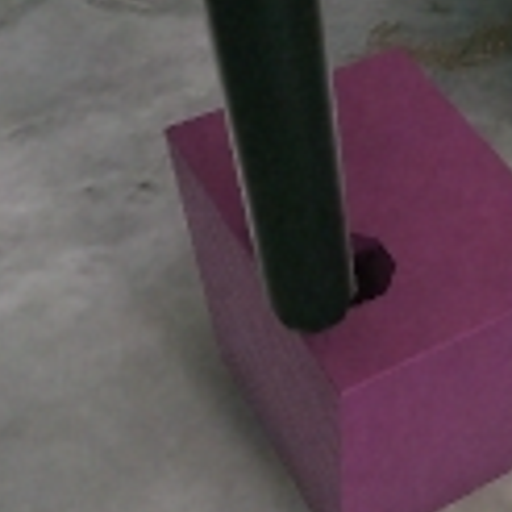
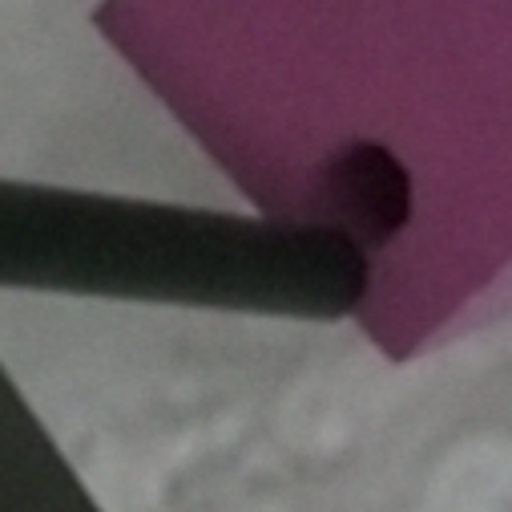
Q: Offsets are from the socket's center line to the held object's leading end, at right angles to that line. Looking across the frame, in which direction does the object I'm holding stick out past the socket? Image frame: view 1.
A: To the left.

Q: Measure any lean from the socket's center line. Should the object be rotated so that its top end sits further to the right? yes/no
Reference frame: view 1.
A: yes

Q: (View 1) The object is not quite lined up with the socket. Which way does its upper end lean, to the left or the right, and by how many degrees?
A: To the left, 5°

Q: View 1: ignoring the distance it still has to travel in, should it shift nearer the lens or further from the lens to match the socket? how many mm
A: further from the lens, 6 mm

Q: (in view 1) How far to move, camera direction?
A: 6 mm away from the camera.

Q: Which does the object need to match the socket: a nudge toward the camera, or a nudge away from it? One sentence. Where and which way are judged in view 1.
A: It needs a nudge away from the camera.

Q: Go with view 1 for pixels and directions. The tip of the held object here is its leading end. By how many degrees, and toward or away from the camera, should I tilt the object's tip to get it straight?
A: 13 degrees, away from the camera.

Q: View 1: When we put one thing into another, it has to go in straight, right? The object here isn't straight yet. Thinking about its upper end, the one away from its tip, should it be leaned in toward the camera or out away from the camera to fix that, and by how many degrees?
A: In toward the camera, 13 degrees.
